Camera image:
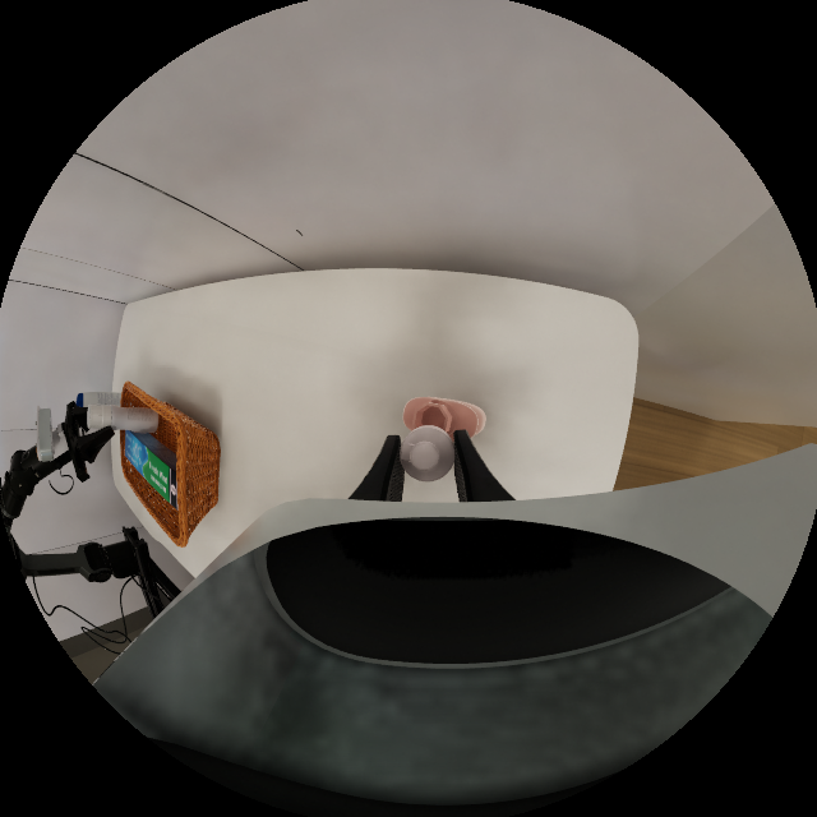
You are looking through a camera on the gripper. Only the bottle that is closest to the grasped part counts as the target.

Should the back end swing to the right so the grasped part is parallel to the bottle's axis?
No
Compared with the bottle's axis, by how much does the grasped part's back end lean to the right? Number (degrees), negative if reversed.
+11
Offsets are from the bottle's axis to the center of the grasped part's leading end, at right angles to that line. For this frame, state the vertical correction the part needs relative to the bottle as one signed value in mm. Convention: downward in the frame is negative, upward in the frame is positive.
+14.3 mm
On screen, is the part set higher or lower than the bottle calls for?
lower
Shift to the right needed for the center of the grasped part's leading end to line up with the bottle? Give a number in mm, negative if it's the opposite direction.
-2.2
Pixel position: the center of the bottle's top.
(430, 420)
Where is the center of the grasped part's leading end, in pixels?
(428, 450)
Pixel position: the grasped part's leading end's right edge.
(453, 450)
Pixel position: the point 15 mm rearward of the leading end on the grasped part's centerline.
(426, 455)
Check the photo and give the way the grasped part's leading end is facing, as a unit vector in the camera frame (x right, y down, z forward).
[0.12, -0.03, 0.99]
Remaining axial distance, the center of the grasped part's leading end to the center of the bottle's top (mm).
Unclear from nearly end-on: about 4 to 20 mm. A look from the side would settle it.
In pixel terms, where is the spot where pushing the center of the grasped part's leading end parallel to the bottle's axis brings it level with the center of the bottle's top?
(433, 447)
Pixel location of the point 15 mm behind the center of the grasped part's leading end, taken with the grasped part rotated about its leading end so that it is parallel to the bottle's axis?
(420, 454)
